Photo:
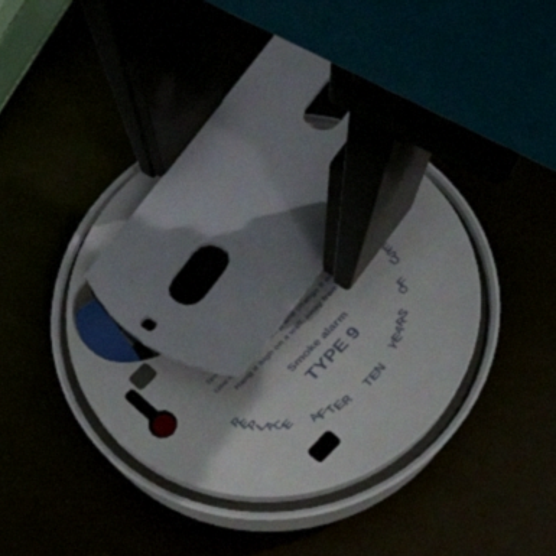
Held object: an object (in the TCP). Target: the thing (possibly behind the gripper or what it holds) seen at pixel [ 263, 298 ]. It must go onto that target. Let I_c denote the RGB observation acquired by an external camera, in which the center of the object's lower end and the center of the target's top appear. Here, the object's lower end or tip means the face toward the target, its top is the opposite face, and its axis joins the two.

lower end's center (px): [267, 199]
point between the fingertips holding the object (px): [270, 186]
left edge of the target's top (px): [64, 315]
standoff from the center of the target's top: 8.4 mm
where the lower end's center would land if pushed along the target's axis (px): [267, 218]

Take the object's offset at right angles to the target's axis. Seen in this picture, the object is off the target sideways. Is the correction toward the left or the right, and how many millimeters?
Toward the left, 1.9 mm

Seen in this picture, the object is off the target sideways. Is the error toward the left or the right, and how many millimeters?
Toward the right, 1.9 mm

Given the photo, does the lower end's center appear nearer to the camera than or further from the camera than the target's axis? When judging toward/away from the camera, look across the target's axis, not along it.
further

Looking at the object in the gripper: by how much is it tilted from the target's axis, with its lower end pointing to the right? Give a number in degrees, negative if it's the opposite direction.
0
